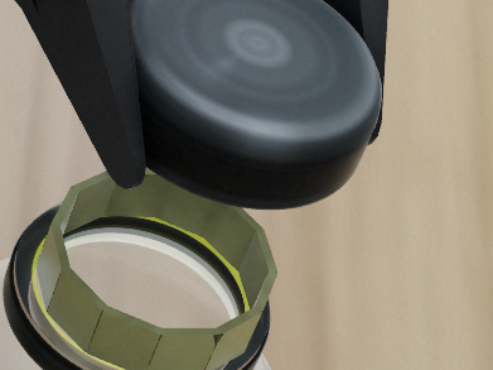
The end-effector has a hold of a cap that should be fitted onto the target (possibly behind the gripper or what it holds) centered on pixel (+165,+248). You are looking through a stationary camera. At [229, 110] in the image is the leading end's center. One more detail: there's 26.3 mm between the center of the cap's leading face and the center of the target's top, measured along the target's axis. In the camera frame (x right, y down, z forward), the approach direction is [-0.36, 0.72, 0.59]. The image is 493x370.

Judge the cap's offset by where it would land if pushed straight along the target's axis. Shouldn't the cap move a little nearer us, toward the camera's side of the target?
Yes

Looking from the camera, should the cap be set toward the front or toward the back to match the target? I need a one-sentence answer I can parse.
It should be set toward the front.

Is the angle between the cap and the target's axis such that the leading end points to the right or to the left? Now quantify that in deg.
Left, 0.7°

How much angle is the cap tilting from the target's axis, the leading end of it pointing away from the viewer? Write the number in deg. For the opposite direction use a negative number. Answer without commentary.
-0.4
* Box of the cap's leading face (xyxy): [92, 16, 361, 211]
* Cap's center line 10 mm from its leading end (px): [250, 60]
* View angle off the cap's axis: 50.9°
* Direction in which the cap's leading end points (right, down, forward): [-0.38, 0.72, 0.59]
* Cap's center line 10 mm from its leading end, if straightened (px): [249, 60]
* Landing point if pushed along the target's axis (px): [179, 232]
